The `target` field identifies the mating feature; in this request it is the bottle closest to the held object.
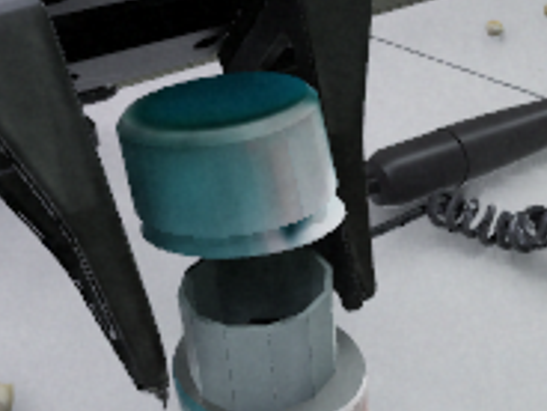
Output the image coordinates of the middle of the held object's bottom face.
[240, 215]
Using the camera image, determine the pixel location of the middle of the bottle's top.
[255, 281]
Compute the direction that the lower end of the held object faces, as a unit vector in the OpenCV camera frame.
[0.13, 0.95, 0.30]
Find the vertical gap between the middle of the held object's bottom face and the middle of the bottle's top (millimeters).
13
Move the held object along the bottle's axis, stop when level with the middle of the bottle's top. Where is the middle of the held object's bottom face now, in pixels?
[247, 268]
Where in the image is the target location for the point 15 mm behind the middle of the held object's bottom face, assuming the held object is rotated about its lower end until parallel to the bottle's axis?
[232, 146]
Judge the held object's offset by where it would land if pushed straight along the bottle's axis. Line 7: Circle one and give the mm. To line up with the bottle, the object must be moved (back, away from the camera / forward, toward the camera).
Forward, toward the camera, 4 mm
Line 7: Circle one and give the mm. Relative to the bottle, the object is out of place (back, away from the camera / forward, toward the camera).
Back, away from the camera, 4 mm
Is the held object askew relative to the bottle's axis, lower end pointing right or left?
right
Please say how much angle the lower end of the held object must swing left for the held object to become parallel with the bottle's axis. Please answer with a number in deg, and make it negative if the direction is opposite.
2
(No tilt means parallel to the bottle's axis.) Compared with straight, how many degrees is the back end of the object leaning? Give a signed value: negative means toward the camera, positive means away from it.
+9°
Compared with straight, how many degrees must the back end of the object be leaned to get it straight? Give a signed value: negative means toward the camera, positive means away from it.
-9°
